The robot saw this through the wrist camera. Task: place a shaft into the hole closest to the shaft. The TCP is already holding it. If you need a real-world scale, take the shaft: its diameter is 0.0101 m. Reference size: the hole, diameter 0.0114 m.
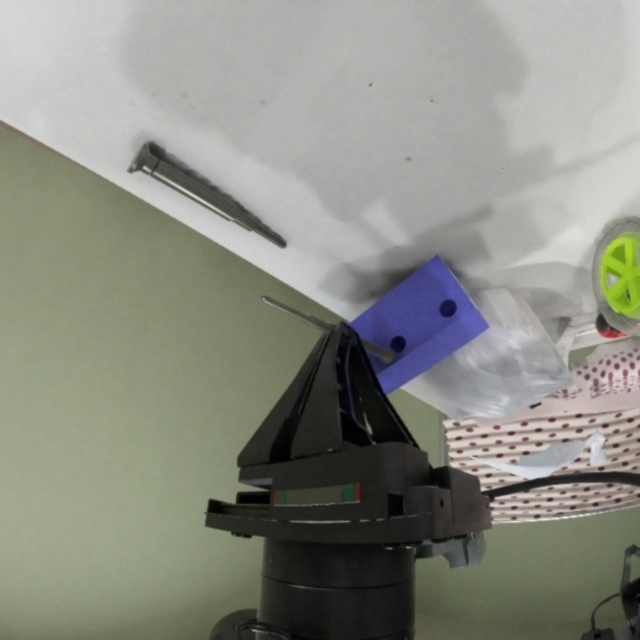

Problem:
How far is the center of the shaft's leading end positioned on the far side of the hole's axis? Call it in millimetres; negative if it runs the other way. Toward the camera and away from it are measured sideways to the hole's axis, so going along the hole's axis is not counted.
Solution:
1.9
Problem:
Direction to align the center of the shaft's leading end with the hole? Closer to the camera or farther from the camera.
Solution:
Closer
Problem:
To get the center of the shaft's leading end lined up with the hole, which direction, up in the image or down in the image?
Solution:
Up
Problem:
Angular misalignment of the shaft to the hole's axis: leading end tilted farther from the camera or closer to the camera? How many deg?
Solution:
2 degrees closer
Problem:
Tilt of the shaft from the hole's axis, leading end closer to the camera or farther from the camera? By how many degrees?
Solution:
2 degrees closer
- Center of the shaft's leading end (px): [388, 356]
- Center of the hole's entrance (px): [397, 344]
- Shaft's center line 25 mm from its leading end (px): [366, 345]
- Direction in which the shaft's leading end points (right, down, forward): [0.67, 0.32, 0.67]
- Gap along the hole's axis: 1.3 mm
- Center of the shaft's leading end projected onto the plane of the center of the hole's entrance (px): [389, 356]
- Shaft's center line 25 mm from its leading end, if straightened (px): [366, 346]
